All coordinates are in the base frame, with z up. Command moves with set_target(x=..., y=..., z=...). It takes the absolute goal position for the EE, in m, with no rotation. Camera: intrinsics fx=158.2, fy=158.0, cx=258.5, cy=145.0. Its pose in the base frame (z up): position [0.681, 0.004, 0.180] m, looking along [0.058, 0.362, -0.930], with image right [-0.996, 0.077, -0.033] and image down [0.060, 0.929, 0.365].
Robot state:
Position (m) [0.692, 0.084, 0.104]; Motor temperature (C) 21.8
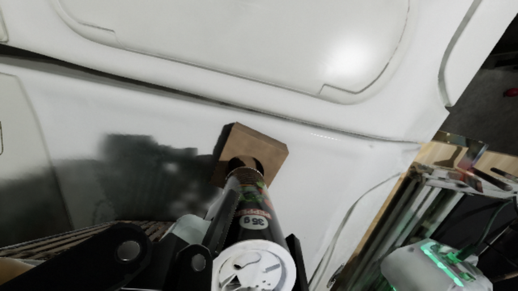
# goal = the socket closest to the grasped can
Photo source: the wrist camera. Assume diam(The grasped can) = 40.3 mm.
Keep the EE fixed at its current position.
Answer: set_target(x=0.692, y=0.084, z=0.104)
